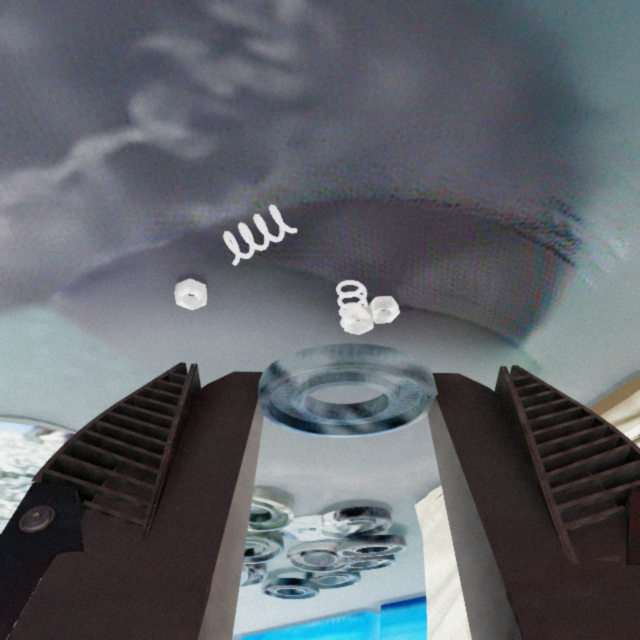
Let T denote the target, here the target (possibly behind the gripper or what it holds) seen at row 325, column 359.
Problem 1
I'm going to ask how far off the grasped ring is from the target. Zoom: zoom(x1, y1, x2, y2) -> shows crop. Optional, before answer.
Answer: zoom(180, 230, 460, 510)
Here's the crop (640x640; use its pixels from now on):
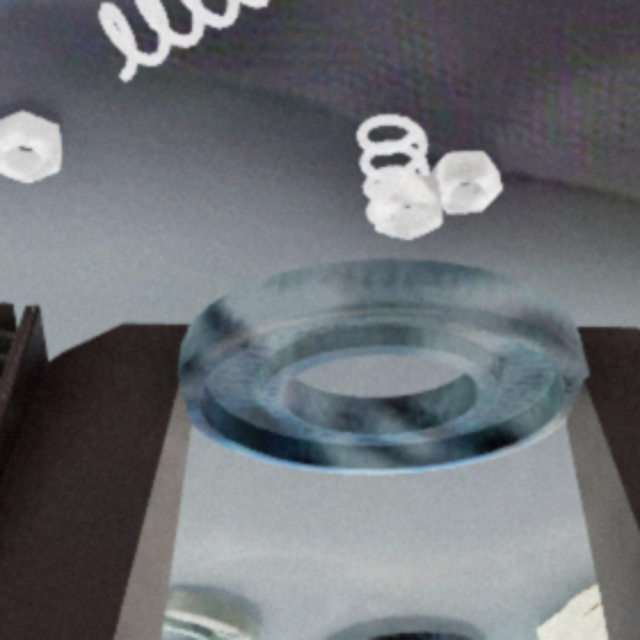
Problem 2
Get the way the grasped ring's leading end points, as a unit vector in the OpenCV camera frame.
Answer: [0.00, -0.84, 0.55]
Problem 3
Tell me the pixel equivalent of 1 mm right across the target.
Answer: 7.5
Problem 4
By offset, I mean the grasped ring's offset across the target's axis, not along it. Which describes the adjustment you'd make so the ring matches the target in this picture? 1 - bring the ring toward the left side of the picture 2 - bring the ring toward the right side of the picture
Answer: 2
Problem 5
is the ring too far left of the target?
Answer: yes
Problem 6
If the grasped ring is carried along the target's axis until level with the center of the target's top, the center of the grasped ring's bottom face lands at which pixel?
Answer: [363, 214]
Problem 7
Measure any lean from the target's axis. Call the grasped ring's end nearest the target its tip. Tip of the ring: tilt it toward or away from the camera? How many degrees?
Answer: Away, 8°
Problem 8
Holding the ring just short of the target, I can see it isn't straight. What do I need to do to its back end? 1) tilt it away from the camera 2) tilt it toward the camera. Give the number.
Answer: 2
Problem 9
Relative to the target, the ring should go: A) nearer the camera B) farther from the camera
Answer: B
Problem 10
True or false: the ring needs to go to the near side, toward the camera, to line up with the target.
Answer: False
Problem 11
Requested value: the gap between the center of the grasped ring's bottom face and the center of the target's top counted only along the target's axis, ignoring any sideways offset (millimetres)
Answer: 23.1
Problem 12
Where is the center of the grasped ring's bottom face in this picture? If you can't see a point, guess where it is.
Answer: [379, 358]
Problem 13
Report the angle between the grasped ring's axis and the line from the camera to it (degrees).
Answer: 65
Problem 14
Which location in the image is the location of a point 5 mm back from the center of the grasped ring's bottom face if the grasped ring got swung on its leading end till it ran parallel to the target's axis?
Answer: [383, 394]
